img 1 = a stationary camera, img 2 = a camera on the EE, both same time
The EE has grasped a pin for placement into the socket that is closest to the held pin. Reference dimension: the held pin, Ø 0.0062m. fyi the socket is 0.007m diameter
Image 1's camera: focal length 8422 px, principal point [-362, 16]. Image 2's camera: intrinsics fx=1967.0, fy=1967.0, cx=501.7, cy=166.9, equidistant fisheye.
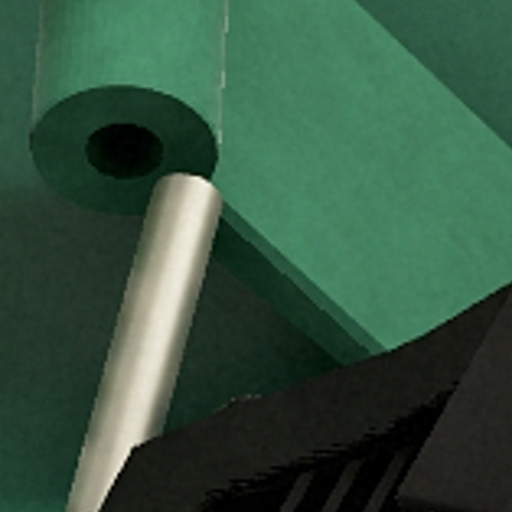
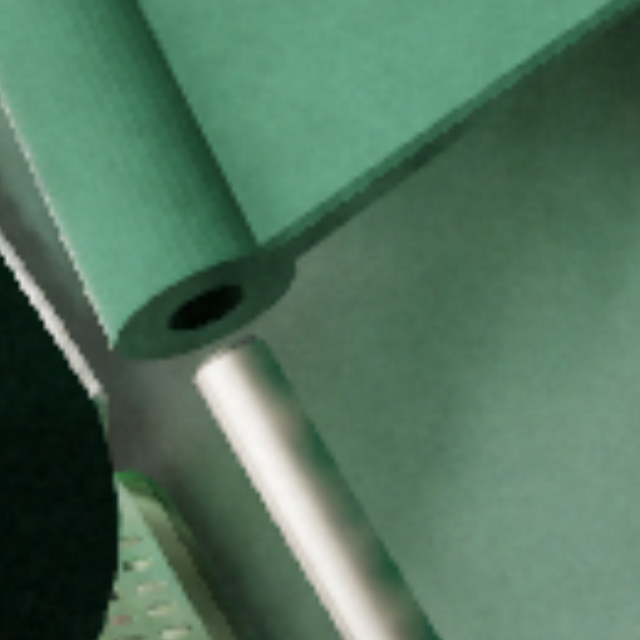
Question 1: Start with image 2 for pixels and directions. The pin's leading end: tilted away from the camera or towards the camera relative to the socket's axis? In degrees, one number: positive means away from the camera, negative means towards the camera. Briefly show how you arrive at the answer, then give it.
If it were straight, the pin would be seen about 70° from end-on
It's seen about 81° from end-on
Its rear end leans 81 - 70 = 11° away from the camera, so its leading end points towards the camera
Final answer: -11
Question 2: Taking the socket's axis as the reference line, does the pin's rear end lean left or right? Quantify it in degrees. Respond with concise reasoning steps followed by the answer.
Leading end at [225, 352]
20 mm back along its center line: [357, 579]
If it were straight, that would be at [340, 582]
The difference has a component of 16.9 px right
At about 13.4 px/mm, that's 16.9 / 13.4 = 1.3 mm
Its rear end leans asin(1.3 / 20) = 4° that way, so its leading end points left
Final answer: right, 4 deg
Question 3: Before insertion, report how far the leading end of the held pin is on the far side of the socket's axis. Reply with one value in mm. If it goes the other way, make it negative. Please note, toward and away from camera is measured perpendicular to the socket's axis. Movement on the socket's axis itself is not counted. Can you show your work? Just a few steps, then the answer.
Image 2: leading end at [225, 352], socket at [206, 308]
Image 1: leading end at [189, 191], socket at [124, 150]
Let g be the gap along the axis, d the offset away from image 2's camera, and s the offset to the right in image 2
s ≈ -0.2 mm
In image 2 it looks 3.7 mm out along the axis: 0.93 g + 0.36 d = 3.7
In image 1 it looks 5.8 mm across the axis (right is positive): -0.95 d + 0.3 s = 5.8
Solving: g = 6.4 mm, d = -6.2 mm
Final answer: -6.2
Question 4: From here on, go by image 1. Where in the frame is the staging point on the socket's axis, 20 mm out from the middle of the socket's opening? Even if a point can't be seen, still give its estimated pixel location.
[112, 319]
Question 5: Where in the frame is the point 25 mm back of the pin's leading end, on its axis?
[127, 421]
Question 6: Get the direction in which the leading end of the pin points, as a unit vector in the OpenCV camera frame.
[0.25, -0.76, 0.60]
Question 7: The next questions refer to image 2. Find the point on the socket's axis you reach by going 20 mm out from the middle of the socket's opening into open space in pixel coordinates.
[313, 525]
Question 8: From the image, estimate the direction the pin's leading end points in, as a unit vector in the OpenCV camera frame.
[-0.51, -0.84, 0.16]
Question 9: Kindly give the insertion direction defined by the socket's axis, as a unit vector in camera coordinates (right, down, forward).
[-0.46, -0.81, 0.35]
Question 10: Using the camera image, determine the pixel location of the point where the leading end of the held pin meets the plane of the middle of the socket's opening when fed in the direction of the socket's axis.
[192, 284]
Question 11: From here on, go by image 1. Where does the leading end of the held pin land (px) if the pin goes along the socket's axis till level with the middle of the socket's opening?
[192, 139]
